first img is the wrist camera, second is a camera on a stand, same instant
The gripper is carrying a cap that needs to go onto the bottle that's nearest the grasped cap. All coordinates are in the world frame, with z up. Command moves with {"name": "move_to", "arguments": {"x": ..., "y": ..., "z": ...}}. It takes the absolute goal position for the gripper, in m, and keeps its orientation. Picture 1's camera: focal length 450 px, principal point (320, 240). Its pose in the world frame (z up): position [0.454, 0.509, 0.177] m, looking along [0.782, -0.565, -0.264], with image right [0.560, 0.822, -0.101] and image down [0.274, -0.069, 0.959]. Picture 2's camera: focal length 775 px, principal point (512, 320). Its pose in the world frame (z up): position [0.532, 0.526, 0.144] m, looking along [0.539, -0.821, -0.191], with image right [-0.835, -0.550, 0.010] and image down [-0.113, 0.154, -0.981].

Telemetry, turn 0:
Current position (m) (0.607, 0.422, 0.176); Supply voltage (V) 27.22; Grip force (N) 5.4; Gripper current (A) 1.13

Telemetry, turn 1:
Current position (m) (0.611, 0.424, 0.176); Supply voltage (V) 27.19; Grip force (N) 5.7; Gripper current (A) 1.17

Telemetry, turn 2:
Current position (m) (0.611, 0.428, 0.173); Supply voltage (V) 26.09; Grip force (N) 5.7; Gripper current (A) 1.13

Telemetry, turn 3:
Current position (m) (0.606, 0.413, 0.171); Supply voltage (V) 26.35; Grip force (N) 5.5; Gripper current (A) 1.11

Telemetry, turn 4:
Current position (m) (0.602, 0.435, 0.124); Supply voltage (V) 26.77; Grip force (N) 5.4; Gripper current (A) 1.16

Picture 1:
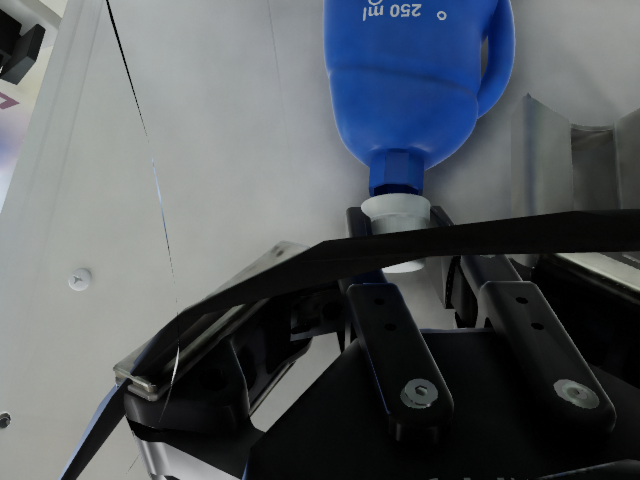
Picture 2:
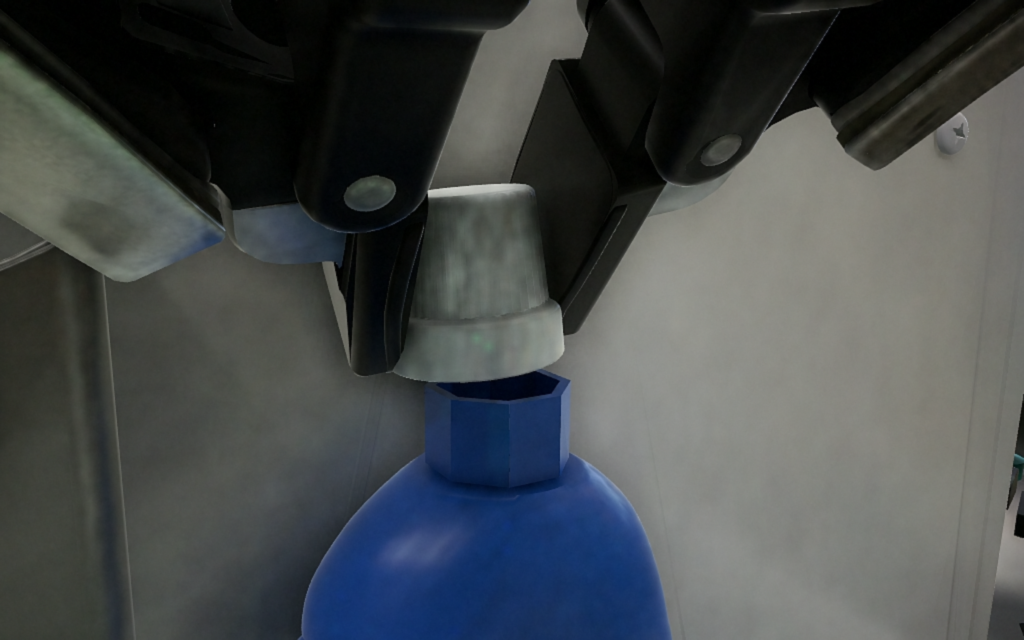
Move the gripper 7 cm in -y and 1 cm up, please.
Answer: {"name": "move_to", "arguments": {"x": 0.602, "y": 0.365, "z": 0.134}}
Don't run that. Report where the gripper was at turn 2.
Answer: (0.611, 0.428, 0.173)
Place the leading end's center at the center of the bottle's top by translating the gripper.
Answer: {"name": "move_to", "arguments": {"x": 0.596, "y": 0.438, "z": 0.122}}
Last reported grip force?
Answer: 5.4 N
